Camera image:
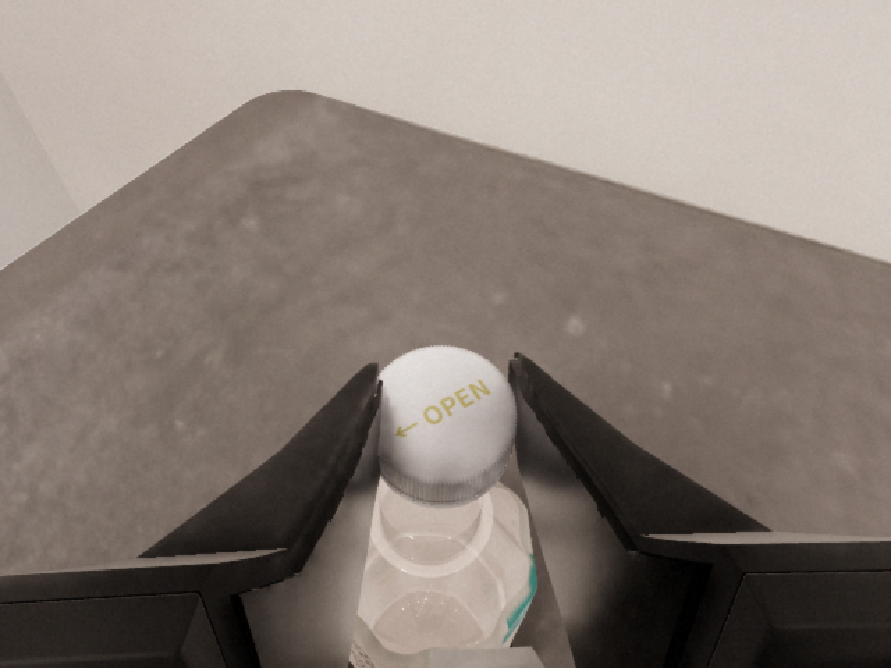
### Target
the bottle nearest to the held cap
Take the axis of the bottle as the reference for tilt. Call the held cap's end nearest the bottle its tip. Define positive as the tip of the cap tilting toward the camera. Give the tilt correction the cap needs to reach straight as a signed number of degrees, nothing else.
6.4
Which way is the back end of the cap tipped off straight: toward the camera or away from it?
The back end is tipped toward the camera.
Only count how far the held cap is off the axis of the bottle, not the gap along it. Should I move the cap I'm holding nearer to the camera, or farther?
I should move it nearer.
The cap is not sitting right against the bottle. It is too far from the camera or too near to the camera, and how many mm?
Too far from the camera, by 4 mm.
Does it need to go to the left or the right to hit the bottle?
left
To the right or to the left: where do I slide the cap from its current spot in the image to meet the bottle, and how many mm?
To the left, 2 mm
